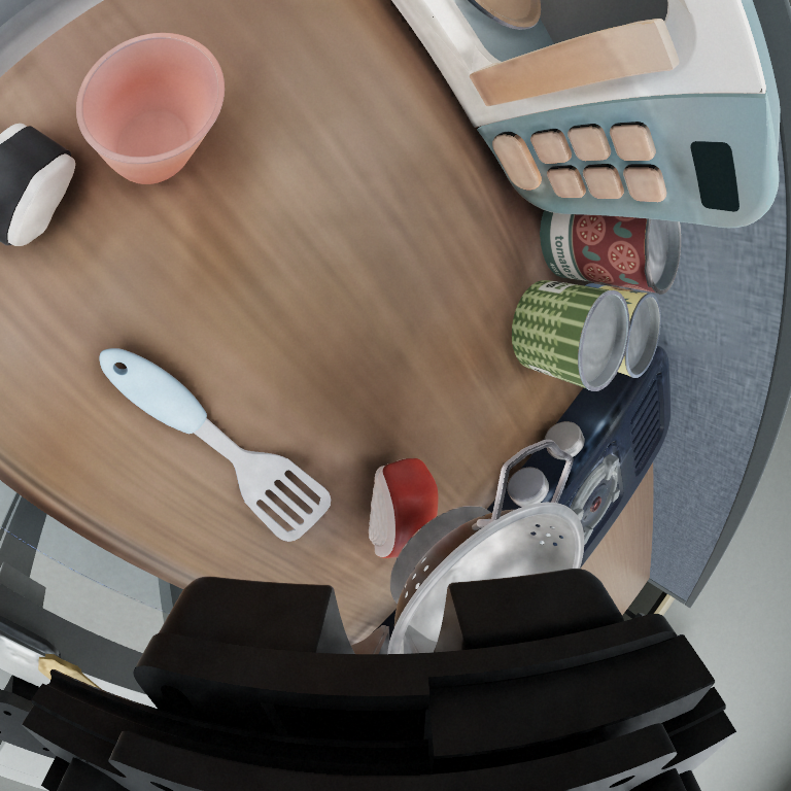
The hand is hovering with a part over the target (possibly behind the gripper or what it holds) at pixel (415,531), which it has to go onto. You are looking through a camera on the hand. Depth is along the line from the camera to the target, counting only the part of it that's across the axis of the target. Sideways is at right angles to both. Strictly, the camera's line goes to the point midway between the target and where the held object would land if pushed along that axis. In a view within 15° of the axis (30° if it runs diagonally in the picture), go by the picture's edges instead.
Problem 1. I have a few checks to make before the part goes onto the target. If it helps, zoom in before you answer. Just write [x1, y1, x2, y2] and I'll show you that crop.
[310, 450, 500, 640]
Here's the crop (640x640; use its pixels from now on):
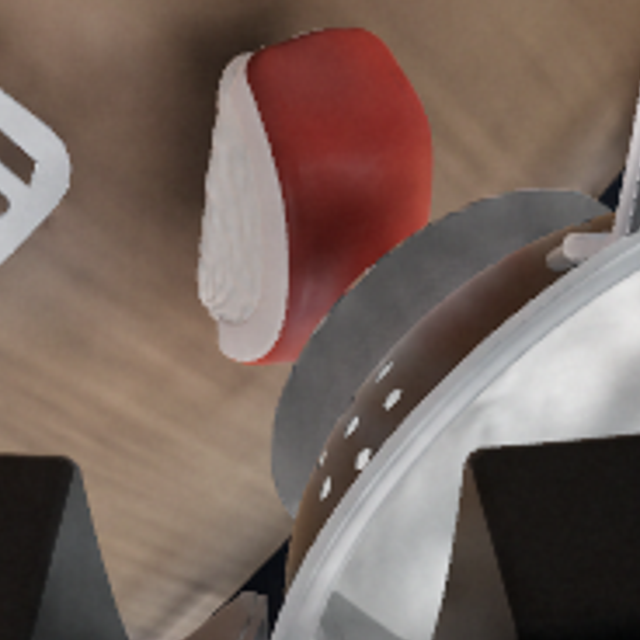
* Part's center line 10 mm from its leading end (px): (509, 419)
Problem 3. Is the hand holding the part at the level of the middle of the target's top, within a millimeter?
No
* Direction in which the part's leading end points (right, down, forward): [-0.45, -0.24, 0.86]
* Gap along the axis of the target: 29.0 mm
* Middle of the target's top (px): (356, 273)
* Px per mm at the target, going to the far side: 4.0
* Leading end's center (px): (467, 379)
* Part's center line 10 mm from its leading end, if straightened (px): (513, 422)
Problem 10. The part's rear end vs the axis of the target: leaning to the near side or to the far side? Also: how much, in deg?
7 degrees to the near side
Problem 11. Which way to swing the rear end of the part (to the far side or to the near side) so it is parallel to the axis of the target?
Far side
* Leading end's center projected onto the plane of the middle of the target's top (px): (348, 265)
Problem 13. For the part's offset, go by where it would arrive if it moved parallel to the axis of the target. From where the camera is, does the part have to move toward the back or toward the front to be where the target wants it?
back
